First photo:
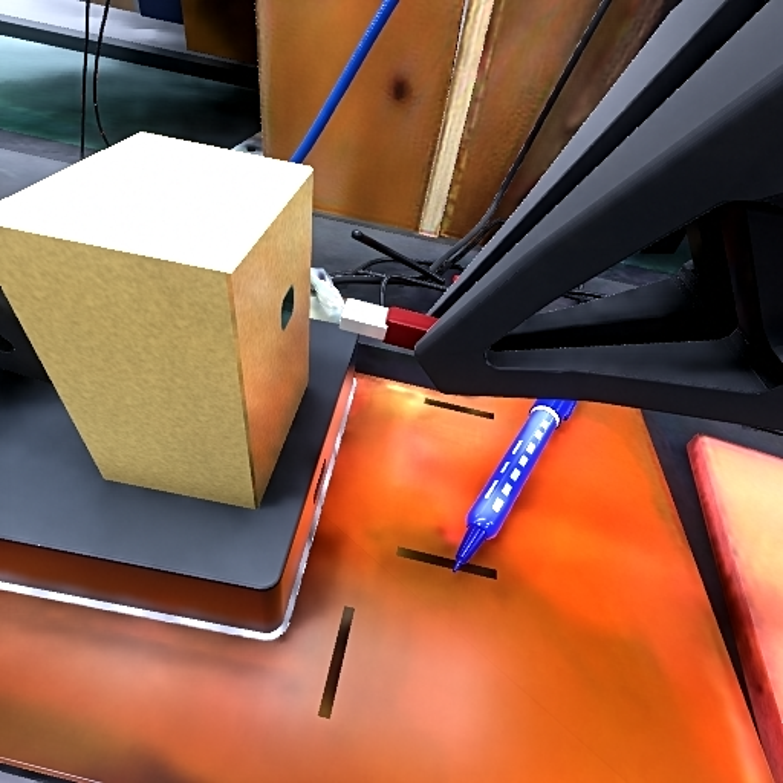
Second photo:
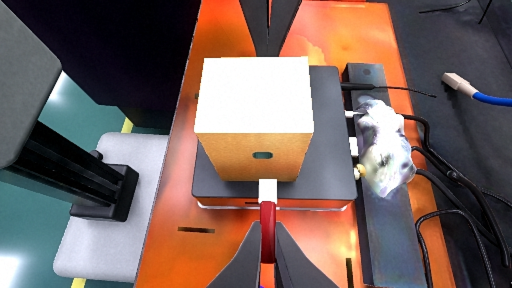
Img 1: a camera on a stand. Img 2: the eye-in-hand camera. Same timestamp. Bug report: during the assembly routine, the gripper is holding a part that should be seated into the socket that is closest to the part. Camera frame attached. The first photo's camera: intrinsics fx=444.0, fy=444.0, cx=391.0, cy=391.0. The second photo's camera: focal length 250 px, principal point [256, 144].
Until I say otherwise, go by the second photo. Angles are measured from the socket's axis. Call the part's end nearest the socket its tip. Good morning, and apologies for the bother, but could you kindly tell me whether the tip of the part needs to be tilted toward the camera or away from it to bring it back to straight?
Away
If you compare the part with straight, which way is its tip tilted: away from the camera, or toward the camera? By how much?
Toward the camera, 4 degrees
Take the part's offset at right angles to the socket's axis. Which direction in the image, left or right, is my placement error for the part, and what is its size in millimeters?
Right, 2 mm
